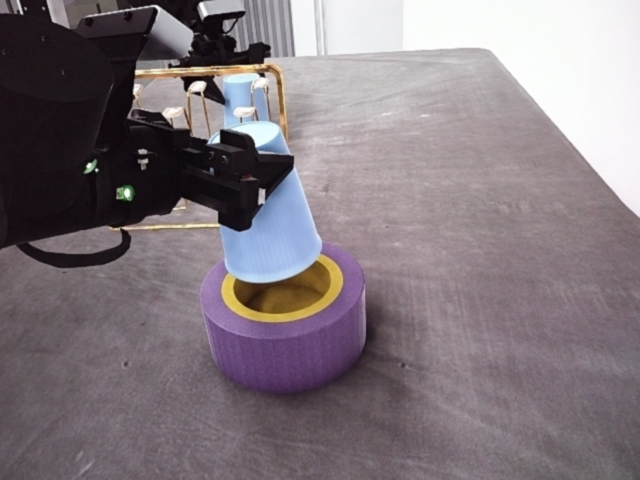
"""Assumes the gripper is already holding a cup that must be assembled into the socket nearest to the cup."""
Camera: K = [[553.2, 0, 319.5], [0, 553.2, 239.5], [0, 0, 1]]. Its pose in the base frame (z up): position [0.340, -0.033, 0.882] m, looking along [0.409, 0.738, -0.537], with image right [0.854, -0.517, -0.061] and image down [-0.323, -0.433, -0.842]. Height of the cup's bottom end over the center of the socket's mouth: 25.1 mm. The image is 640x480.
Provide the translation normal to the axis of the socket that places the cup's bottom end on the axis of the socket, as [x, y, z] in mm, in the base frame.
[0.2, -10.5, 0.0]
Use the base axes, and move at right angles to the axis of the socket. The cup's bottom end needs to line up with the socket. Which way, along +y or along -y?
-y
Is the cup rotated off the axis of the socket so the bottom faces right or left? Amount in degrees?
5.8 deg right
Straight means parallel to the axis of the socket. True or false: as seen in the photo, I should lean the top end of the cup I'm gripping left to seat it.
False
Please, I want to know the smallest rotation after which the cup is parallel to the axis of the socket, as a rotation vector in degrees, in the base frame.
[2, 6, 0]
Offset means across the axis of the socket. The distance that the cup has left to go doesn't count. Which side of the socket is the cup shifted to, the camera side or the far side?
The far side, 9.5 mm.
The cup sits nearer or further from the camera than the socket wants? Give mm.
Further, 9.5 mm.
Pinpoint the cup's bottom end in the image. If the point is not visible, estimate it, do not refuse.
[273, 252]
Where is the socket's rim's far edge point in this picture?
[278, 255]
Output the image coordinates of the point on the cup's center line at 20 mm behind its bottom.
[268, 232]
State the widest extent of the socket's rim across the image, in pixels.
98
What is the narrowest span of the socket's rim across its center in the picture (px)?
58
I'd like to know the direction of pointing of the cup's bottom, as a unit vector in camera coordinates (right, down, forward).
[0.16, 0.82, 0.55]
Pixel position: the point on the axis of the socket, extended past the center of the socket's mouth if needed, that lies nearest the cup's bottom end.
[279, 257]
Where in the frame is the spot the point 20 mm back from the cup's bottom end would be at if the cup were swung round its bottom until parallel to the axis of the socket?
[270, 232]
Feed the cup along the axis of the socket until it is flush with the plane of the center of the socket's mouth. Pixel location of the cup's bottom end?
[276, 276]
